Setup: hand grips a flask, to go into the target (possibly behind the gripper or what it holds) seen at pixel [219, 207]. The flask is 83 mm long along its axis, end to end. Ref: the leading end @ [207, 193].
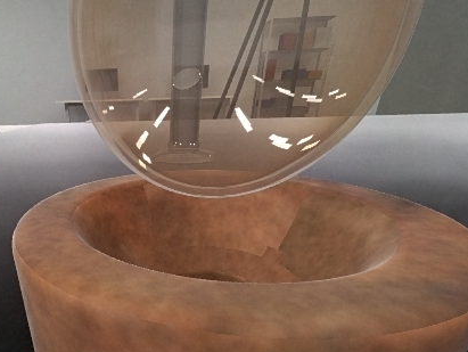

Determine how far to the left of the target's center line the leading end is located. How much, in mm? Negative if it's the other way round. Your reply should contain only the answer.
2.6

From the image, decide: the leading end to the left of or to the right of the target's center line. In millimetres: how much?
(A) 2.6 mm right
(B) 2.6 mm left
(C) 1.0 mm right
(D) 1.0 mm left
B

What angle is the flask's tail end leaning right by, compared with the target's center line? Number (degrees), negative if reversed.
0.8

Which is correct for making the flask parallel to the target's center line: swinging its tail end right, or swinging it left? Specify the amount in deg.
Left, 0.8 deg

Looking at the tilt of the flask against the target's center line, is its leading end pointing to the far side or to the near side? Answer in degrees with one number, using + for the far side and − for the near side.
-1.2
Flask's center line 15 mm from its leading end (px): [216, 106]
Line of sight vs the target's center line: 73.3 deg
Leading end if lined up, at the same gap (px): [220, 194]
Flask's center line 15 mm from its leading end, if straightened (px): [214, 106]
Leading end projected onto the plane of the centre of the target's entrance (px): [206, 206]
